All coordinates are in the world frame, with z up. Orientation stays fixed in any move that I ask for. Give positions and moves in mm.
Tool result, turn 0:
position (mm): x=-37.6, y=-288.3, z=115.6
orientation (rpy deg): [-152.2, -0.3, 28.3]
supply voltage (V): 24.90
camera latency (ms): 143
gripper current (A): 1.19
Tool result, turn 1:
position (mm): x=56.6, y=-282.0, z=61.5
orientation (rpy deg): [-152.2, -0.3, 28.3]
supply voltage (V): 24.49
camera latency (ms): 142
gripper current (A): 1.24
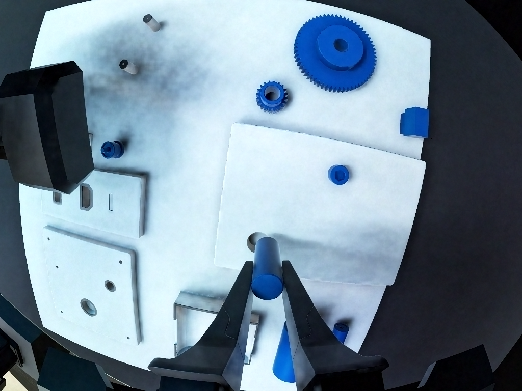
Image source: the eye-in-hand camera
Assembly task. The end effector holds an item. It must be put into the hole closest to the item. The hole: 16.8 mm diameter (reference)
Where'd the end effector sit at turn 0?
x=-37.6, y=-288.3, z=115.6
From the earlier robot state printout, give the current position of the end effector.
x=56.6, y=-282.0, z=61.5
